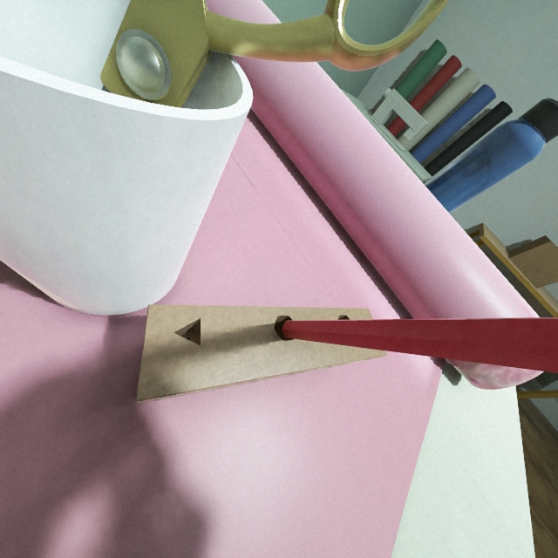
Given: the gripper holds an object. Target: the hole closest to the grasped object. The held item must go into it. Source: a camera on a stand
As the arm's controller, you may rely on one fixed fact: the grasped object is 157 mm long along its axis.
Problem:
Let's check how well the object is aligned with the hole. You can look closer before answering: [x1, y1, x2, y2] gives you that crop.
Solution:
[240, 260, 340, 360]
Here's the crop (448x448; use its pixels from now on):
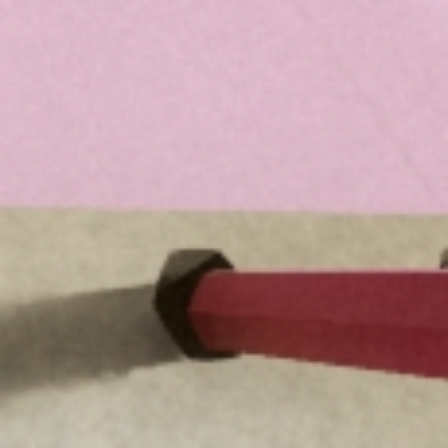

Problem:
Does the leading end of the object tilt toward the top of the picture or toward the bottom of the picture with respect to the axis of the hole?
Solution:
Up

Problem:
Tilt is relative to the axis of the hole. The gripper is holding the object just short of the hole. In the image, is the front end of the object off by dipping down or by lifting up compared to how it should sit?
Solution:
up

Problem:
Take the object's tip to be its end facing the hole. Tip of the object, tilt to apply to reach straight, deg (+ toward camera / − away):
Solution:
7°

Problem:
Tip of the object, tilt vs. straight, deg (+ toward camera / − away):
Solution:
-7°

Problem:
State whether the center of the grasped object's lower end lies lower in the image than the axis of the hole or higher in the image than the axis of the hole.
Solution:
Lower

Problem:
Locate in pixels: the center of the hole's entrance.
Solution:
(205, 303)

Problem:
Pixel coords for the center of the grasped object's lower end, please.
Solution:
(223, 309)

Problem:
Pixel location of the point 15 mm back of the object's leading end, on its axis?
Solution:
(315, 315)

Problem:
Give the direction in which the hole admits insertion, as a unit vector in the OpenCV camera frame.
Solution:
[-0.48, 0.47, 0.74]

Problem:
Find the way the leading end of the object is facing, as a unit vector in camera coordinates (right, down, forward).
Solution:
[-0.50, 0.18, 0.85]

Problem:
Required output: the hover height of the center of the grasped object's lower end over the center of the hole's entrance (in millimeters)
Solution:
3

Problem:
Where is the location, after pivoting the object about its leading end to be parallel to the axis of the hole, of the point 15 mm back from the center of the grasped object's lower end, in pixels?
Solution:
(309, 262)
